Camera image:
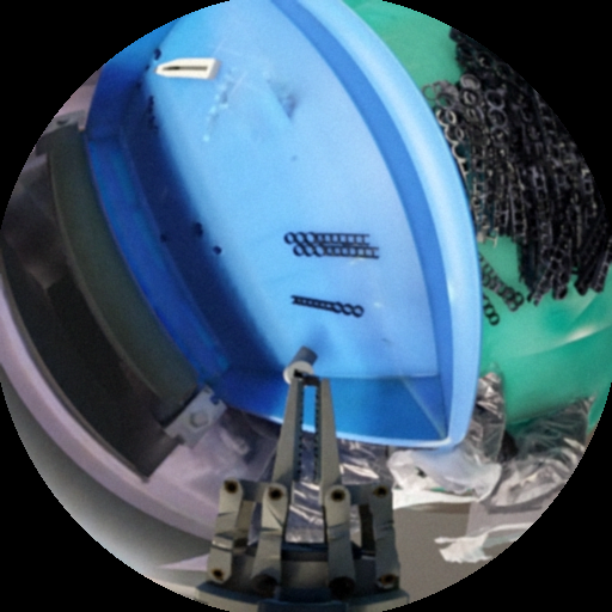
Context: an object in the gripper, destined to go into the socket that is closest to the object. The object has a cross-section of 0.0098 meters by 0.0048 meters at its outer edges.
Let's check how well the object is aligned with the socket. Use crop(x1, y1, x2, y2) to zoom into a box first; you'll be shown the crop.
crop(270, 310, 390, 430)
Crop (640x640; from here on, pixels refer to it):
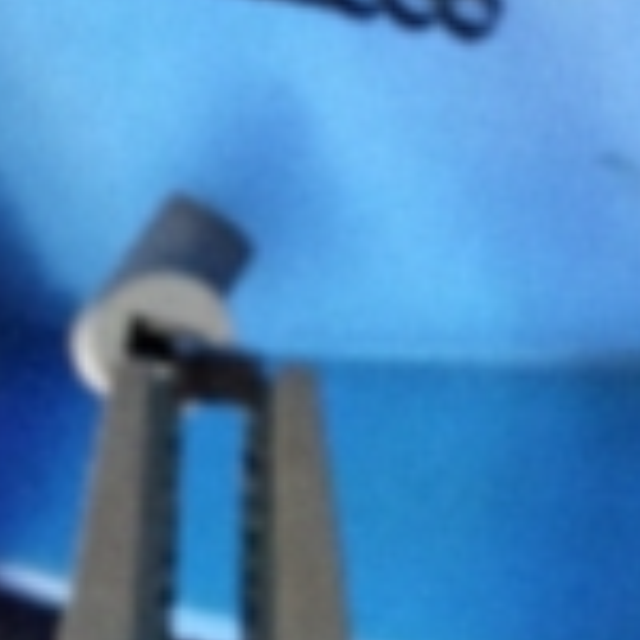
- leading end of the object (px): [213, 359]
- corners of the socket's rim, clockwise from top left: [135, 316], [204, 335], [194, 372], [124, 353]
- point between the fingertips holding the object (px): [212, 433]
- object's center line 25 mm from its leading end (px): [214, 364]
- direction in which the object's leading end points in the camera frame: [0.02, 0.30, 0.95]
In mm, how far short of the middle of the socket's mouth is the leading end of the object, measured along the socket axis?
Hard to tell from nearly end-on: roughly 9 to 28 mm. A look from the side would help.
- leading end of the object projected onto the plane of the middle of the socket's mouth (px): [190, 356]
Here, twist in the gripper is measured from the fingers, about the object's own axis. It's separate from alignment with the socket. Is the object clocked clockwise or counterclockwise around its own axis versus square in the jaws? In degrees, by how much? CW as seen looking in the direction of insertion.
5° clockwise
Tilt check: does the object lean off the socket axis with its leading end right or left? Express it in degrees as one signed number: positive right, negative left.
10
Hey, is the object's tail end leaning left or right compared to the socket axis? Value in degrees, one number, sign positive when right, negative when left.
-10
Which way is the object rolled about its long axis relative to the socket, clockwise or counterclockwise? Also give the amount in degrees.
9° counterclockwise
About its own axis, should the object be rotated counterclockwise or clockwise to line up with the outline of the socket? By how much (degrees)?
9° clockwise
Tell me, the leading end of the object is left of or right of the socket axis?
right
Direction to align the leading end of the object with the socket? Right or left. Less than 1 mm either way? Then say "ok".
left
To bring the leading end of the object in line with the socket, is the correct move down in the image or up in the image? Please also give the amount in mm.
2 mm up
